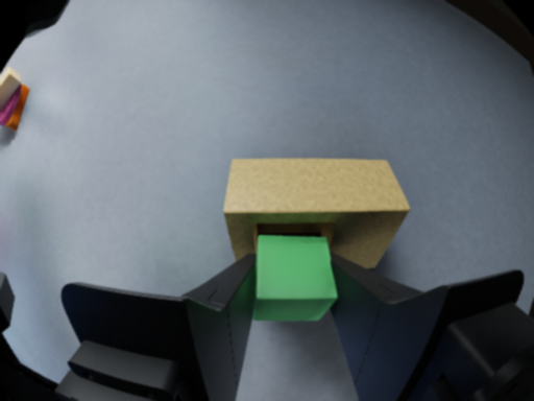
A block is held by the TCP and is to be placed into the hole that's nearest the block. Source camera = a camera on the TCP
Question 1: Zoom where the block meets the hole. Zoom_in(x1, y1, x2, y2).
zoom_in(190, 170, 370, 350)
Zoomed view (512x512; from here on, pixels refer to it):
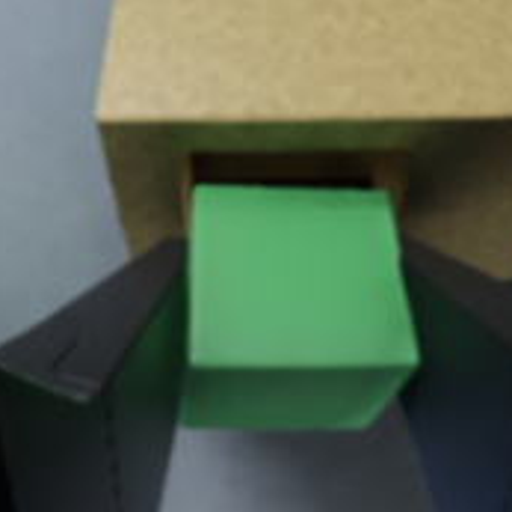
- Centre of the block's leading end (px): (280, 228)
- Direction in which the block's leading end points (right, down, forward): [-0.01, -0.71, 0.70]
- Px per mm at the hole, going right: 6.3
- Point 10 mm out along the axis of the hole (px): (296, 266)
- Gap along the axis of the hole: 1.9 mm
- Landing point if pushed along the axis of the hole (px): (280, 218)
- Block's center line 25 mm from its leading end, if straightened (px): (287, 377)
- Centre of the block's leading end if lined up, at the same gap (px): (293, 221)
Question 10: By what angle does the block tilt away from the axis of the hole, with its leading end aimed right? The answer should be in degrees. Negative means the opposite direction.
-1
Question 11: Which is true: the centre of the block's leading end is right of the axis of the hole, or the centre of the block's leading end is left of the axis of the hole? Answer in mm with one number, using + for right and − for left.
-2.0
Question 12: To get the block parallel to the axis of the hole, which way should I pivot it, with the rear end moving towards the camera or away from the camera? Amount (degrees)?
Away, 1°
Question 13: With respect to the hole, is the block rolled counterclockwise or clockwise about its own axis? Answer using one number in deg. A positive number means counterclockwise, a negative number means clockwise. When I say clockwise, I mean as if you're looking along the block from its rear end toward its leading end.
-6
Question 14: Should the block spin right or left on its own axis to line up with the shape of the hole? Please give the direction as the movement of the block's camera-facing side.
Left
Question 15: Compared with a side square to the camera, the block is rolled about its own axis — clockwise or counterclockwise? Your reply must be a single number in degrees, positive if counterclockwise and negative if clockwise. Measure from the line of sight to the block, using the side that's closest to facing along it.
-11
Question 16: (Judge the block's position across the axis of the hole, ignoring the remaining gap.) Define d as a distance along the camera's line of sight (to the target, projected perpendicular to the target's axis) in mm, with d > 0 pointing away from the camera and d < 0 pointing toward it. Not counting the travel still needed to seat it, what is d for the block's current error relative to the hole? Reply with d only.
1.8
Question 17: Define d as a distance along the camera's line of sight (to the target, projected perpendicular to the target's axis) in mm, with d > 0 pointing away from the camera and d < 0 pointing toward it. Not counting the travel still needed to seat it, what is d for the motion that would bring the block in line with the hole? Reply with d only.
-1.8
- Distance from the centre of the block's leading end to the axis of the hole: 2.7 mm
